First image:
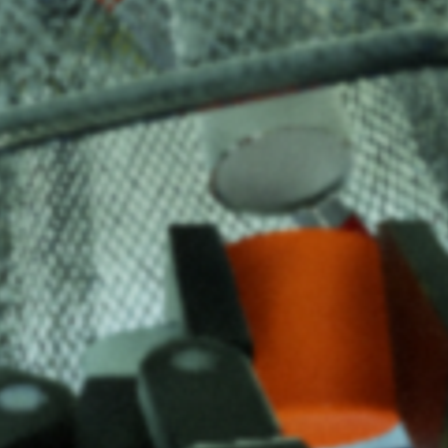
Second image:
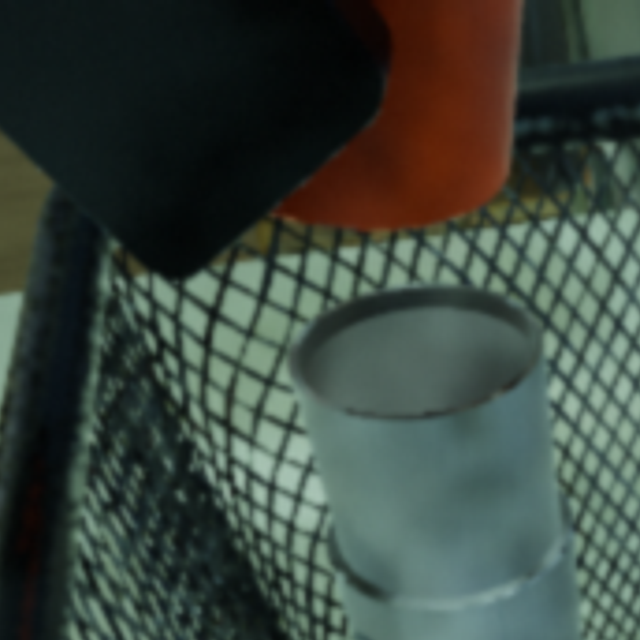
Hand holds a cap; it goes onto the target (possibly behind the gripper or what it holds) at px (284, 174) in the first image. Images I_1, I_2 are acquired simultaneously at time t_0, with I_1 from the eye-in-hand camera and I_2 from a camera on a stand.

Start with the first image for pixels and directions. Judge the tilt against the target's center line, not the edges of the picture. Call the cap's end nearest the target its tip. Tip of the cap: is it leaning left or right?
Right.
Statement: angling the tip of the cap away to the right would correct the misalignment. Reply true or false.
false
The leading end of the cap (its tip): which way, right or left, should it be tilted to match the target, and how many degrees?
Left, 5.8°
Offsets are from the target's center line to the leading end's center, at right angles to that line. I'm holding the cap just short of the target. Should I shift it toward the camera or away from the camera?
I should shift it away from the camera.
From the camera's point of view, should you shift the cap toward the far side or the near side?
The far side
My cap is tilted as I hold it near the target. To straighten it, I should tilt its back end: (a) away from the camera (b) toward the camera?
b
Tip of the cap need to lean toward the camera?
No
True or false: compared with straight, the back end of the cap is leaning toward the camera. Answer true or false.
false
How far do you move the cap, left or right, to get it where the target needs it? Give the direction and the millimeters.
2 mm right
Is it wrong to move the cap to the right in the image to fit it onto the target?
No
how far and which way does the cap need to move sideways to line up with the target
2 mm right
